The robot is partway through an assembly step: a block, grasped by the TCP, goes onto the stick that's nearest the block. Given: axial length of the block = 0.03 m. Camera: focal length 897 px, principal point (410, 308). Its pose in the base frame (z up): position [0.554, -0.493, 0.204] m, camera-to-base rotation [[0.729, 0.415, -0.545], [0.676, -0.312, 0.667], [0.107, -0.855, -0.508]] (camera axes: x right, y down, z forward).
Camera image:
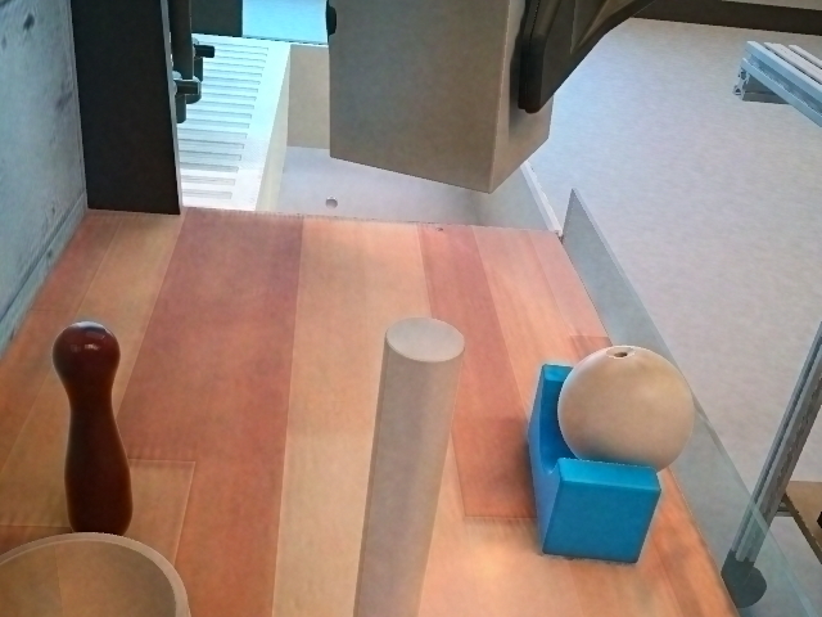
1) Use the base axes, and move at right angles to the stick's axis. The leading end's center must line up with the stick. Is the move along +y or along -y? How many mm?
1.2 mm -y
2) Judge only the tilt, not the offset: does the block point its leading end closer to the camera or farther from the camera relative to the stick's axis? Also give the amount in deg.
0.8 degrees farther
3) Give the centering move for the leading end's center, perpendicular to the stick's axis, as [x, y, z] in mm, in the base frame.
[2.7, -1.2, 0.0]
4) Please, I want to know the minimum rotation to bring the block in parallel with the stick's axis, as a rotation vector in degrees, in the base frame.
[-3, 2, 0]
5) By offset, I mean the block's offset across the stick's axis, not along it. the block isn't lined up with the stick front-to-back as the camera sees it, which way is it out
back, away from the camera
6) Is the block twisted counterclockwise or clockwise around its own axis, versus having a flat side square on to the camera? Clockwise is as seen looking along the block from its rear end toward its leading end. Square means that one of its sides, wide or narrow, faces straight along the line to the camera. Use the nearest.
Clockwise
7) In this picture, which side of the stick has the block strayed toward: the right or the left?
It has strayed toward the left.
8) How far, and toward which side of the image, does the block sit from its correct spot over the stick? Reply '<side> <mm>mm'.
left 1.4mm
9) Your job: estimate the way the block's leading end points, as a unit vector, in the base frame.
[0.04, 0.05, -1.00]
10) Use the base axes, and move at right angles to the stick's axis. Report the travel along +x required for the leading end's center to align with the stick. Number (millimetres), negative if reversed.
2.7
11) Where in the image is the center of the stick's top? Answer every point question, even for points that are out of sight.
(425, 337)
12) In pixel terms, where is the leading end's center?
(442, 148)
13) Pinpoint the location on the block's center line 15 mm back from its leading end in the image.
(448, 59)
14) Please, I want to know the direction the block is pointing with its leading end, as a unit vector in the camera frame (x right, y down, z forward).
[-0.04, 0.85, 0.52]
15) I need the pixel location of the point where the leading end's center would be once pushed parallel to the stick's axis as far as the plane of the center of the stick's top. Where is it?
(419, 328)
